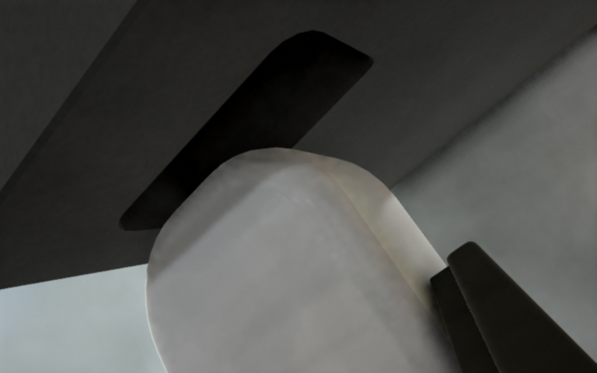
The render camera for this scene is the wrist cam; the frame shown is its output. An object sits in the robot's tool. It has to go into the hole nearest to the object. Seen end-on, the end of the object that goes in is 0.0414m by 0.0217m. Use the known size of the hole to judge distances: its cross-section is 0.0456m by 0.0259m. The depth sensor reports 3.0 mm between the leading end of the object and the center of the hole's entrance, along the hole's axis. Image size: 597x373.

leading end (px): (225, 192)
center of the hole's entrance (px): (245, 146)
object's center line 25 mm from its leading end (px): (302, 323)
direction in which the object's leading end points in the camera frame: [-0.51, -0.78, 0.37]
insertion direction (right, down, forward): [-0.52, -0.79, 0.31]
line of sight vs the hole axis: 65.0°
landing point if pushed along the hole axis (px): (217, 177)
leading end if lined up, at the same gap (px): (255, 161)
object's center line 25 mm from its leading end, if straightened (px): (304, 323)
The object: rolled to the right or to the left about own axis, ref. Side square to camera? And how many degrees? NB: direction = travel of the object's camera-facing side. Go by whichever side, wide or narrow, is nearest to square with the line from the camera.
left, 32.7°
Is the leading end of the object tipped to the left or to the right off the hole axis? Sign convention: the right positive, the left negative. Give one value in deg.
0.4
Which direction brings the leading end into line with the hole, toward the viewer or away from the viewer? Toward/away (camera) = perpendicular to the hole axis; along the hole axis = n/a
toward
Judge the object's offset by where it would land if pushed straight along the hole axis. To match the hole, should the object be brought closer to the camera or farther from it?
Closer
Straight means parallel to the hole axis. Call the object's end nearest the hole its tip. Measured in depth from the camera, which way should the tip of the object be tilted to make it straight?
Toward the camera
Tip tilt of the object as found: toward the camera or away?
As found, the tip is tilted 3.8° away from the camera.
